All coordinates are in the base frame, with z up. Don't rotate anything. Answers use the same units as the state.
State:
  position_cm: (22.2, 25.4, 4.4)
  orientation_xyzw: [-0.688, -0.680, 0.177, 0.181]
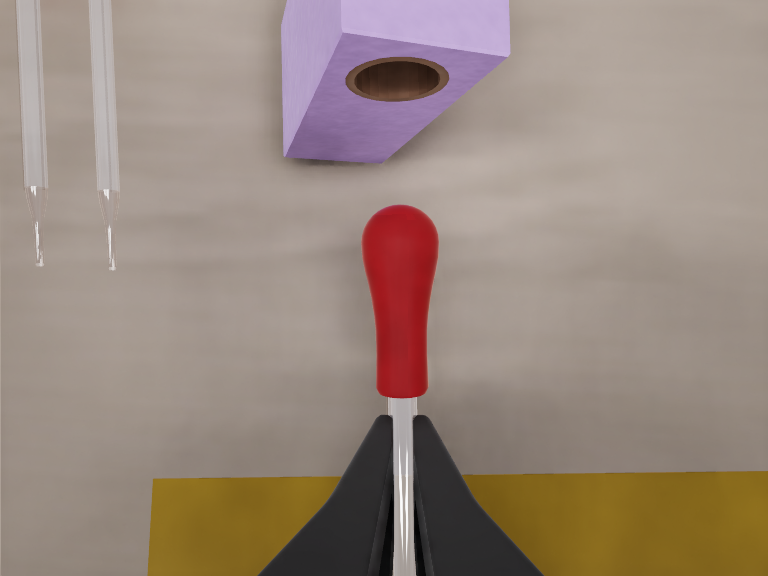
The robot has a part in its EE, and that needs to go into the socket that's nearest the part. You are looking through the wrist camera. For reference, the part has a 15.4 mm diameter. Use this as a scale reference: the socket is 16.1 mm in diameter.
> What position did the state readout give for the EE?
(22.2, 25.4, 4.4)
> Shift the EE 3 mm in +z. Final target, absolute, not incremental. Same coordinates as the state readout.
(22.2, 25.4, 4.7)
